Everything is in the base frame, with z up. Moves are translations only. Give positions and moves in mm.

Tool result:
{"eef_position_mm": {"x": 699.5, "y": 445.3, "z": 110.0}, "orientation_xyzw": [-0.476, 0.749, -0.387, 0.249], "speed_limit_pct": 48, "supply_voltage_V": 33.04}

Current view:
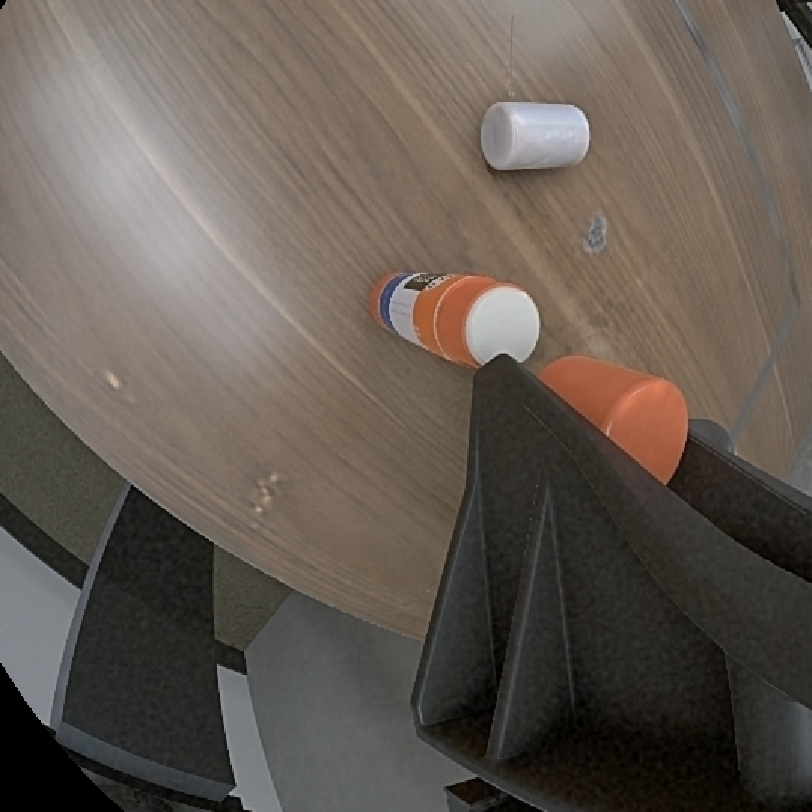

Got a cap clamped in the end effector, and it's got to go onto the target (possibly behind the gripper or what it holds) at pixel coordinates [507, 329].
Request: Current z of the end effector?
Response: 110.0
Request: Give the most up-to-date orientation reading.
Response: [-0.476, 0.749, -0.387, 0.249]
